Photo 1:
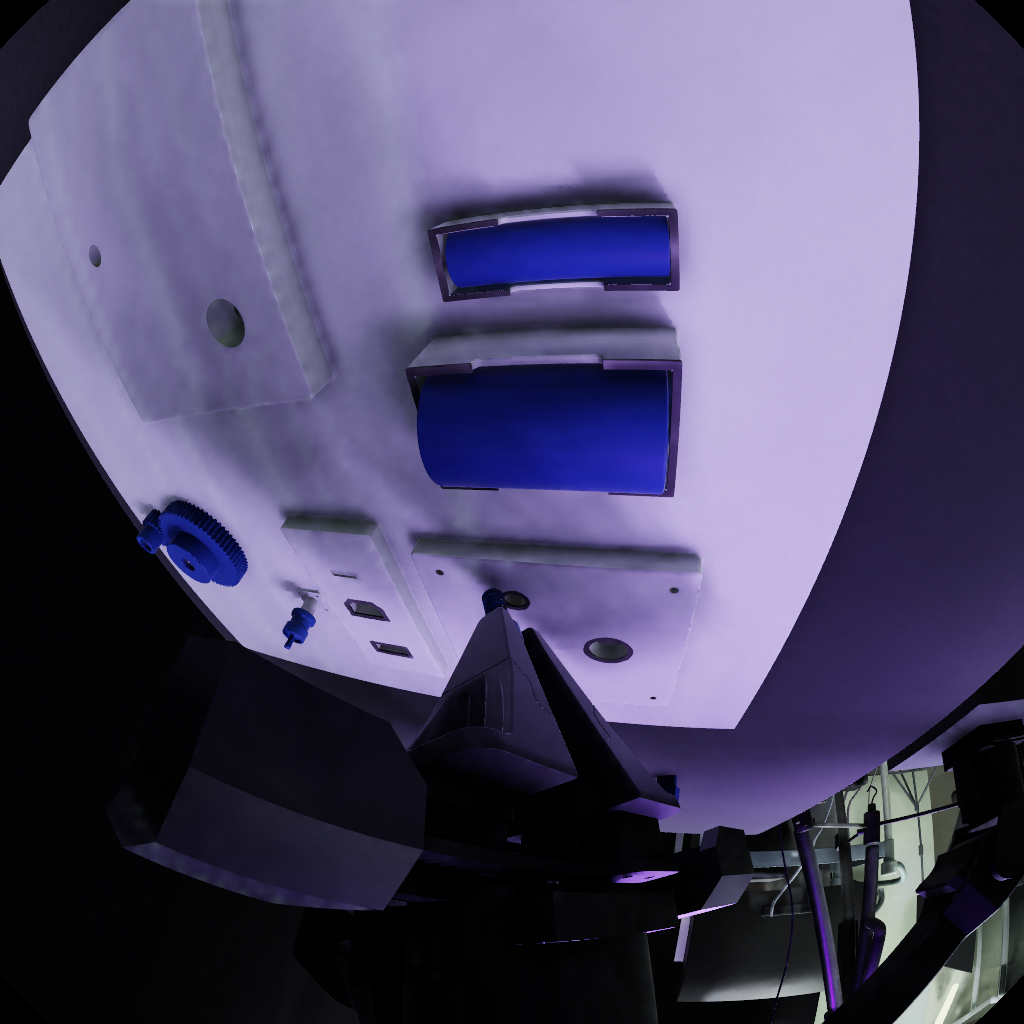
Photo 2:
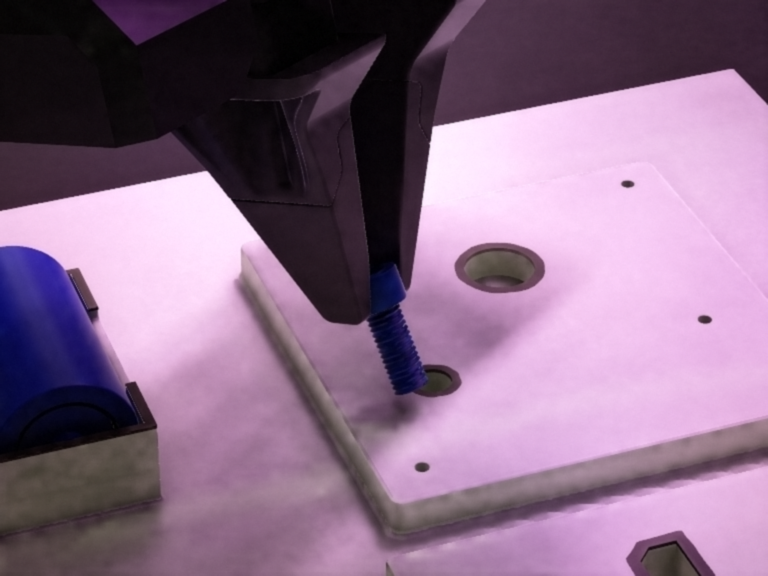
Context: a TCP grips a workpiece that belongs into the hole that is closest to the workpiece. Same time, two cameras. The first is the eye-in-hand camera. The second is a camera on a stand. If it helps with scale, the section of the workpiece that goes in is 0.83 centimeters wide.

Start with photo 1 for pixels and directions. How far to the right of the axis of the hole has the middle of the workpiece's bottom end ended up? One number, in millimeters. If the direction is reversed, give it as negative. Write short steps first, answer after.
Leading end at [492, 596], hole at [514, 600]
Gap along the axis ≈ 4.6 mm
Pushed straight in, it lands at [495, 587]
Its miss has a component of 22.6 px to the left
Scale that way ≈ 2.53 px/mm
Offset = 22.6 / 2.53 = 8.9 mm
Answer: -8.9

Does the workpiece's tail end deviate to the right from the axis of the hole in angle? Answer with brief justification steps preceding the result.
Leading end at [492, 596]
10 mm back along its center line: [496, 612]
If it were straight, that would be at [485, 617]
The difference has a component of 9.4 px to the right
At about 2.7 px/mm, that's 9.4 / 2.7 = 3.5 mm
Its tail end leans asin(3.5 / 10) = 20° that way, so its leading end points to the left
Answer: yes

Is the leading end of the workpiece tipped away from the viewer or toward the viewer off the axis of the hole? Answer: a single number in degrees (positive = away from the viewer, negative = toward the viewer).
21

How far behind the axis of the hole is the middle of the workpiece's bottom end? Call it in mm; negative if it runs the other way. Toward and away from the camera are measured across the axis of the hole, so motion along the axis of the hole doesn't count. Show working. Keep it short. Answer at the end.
Photo 1: leading end at [492, 596], hole at [514, 600]
Photo 2: leading end at [411, 387], hole at [432, 380]
Let g be the gap along the axis, d the offset away from photo 1's camera, and s the offset to the right in photo 1
s ≈ -8.9 mm
In photo 1 it looks 0.8 mm out along the axis: 0.83 g + 0.56 d + 0.02 s = 0.8
In photo 2 it looks -4.7 mm across the axis (right is positive): 1.0 d - 0.04 s = -4.7
Solving: g = 4.6 mm, d = -5.1 mm
Answer: -5.1

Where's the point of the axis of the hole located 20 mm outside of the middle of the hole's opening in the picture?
[502, 642]

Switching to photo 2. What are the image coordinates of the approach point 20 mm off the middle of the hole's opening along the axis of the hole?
[433, 308]

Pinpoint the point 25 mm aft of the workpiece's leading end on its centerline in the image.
[372, 286]

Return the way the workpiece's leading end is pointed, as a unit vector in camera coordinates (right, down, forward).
[0.35, 0.91, 0.21]

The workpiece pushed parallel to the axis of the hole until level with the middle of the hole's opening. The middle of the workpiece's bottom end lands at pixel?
[411, 404]
